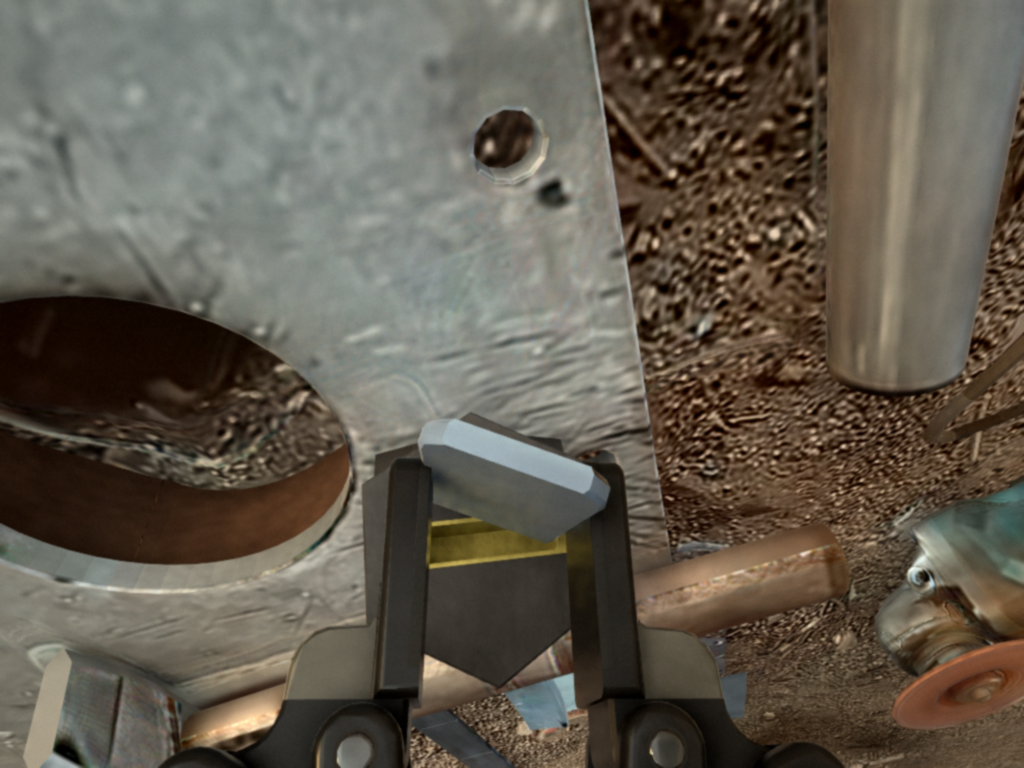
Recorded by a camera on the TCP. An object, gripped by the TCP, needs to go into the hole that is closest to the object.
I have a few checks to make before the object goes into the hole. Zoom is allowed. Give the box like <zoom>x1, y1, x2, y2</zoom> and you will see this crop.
<zoom>320, 330, 650, 660</zoom>
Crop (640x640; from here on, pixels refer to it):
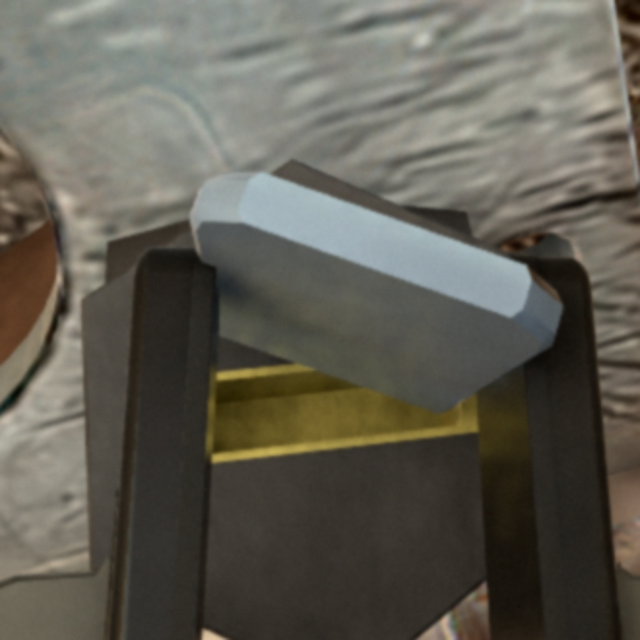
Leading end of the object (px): (333, 358)
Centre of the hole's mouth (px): (318, 405)
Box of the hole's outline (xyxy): [171, 355, 464, 458]
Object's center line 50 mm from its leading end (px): (369, 279)
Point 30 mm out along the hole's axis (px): (333, 355)
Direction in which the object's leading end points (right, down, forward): [-0.09, 0.32, 0.94]
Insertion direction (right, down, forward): [-0.09, 0.39, 0.92]
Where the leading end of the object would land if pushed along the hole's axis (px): (333, 361)
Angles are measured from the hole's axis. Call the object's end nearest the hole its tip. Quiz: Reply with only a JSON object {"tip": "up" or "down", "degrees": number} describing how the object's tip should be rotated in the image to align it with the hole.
{"tip": "down", "degrees": 4}
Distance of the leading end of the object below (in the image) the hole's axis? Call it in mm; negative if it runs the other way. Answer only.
-5.3
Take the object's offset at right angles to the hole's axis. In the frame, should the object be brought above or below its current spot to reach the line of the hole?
Below
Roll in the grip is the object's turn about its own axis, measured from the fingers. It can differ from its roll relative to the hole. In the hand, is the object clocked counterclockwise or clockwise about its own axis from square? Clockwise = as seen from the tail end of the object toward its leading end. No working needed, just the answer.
Clockwise
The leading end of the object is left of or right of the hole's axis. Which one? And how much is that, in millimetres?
Right, 1.7 mm
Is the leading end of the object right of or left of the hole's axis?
Right
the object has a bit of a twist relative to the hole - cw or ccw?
cw
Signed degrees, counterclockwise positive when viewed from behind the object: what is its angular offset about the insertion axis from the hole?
-25
